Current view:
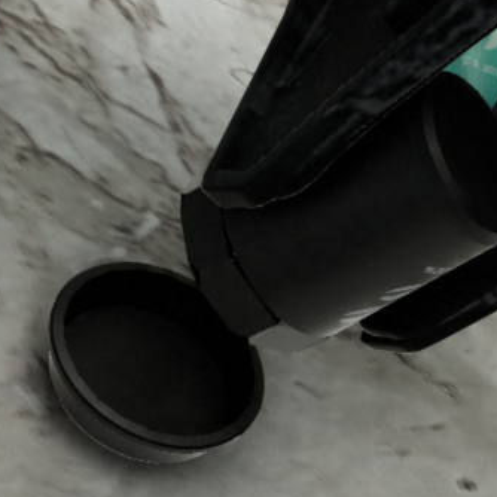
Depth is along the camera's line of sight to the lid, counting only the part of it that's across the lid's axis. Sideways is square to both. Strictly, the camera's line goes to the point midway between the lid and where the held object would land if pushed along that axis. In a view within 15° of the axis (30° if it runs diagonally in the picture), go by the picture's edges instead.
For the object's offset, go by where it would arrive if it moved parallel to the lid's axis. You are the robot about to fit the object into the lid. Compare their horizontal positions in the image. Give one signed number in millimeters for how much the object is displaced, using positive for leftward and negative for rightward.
-3.3 mm

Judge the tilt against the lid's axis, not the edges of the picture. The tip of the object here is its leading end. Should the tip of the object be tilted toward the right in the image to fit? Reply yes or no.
yes

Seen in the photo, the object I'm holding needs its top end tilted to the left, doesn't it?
Yes
